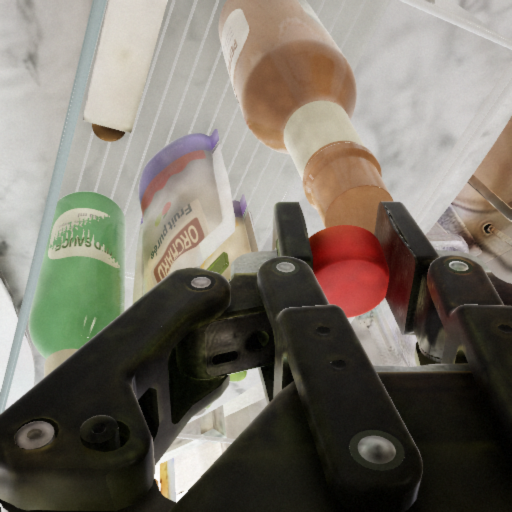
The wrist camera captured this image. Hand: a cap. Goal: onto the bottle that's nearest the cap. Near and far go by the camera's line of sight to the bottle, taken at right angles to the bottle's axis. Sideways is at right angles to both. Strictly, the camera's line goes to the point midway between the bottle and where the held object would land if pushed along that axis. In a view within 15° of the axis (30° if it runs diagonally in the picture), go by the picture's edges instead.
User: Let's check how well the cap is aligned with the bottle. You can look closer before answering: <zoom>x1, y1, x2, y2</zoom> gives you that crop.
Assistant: <zoom>210, 90, 460, 340</zoom>
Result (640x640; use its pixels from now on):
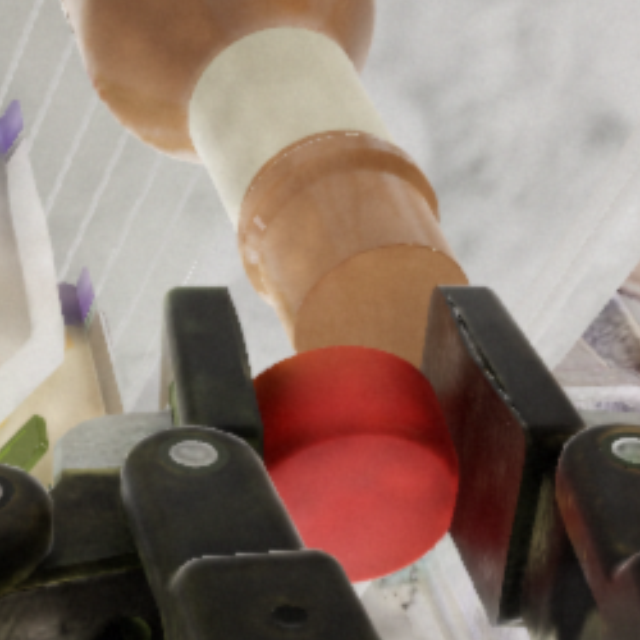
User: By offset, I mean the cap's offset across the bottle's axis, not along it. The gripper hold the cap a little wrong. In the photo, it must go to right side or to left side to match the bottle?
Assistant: Right side
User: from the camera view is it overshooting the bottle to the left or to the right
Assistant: to the left
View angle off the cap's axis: 45°
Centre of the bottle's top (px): (382, 322)
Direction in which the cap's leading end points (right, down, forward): [-0.03, -0.69, 0.72]
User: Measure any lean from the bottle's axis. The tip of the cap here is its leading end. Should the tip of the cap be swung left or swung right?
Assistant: It should be swung left.
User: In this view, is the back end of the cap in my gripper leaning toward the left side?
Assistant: Yes
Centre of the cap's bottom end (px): (329, 430)
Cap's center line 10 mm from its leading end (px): (341, 496)
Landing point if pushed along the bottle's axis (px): (290, 330)
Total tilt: 8°
